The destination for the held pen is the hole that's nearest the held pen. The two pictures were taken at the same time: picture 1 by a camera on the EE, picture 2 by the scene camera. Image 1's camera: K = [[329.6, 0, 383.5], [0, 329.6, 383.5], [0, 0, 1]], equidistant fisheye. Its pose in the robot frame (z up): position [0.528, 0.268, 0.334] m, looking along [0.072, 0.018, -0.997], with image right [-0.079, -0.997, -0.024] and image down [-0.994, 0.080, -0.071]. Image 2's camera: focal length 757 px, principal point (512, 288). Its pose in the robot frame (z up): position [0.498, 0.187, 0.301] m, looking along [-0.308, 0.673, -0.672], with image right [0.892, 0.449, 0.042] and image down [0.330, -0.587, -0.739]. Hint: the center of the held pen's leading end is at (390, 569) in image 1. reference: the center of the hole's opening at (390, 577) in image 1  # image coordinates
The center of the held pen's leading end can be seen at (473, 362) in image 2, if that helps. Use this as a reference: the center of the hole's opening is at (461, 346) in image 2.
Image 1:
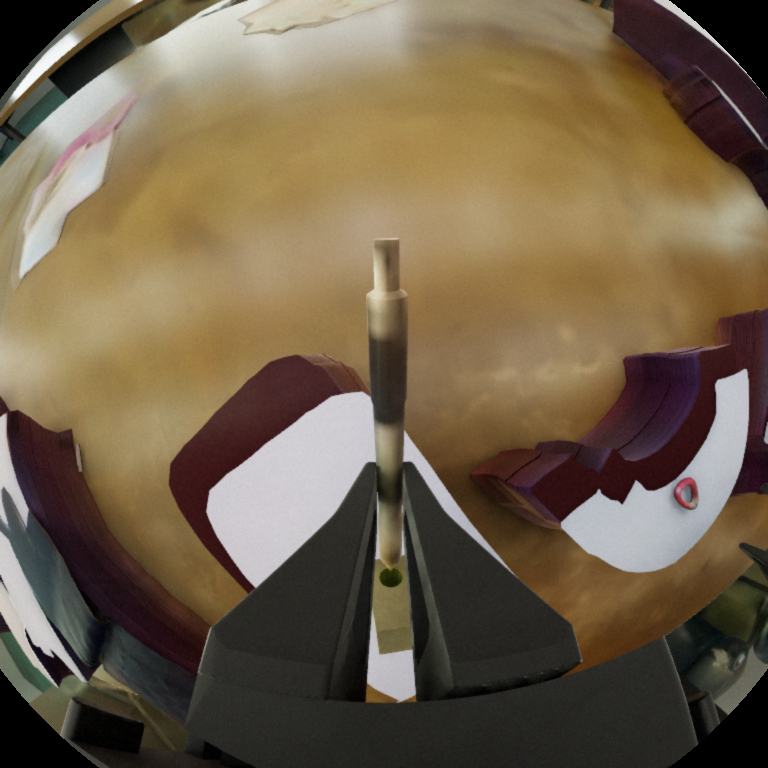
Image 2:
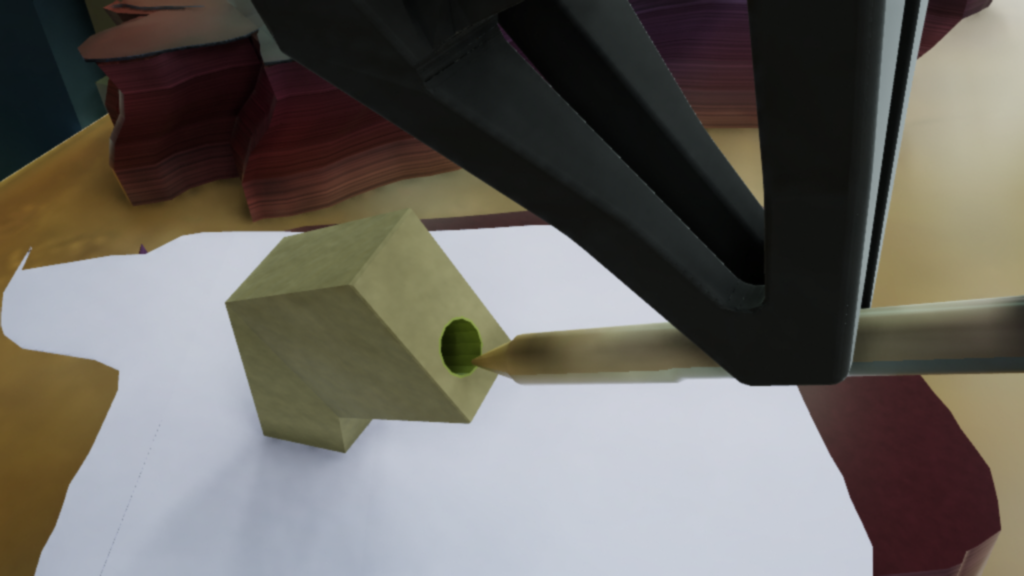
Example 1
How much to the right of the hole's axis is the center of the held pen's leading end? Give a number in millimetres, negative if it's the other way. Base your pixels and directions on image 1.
0
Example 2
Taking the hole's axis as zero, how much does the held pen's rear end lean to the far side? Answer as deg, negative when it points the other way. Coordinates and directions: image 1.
-1.2
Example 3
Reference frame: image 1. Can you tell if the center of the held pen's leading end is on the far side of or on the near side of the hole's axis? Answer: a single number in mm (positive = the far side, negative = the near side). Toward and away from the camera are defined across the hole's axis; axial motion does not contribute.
+4
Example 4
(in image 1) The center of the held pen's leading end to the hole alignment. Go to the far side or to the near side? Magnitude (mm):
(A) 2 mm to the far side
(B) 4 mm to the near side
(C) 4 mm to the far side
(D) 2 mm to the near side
B
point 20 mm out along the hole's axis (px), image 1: (390, 556)
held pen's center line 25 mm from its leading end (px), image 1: (390, 542)
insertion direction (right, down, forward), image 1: [0.02, 0.88, 0.48]
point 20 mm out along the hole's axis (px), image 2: (541, 343)
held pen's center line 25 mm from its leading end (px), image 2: (574, 356)
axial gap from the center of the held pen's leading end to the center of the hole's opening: 1 mm
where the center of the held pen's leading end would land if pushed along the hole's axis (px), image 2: (470, 362)
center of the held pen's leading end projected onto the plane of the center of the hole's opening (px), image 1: (390, 570)
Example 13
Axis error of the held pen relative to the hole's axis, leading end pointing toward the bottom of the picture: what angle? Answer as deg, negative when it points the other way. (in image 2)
+1.0
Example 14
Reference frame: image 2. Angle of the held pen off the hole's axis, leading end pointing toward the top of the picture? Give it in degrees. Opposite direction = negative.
-1.0
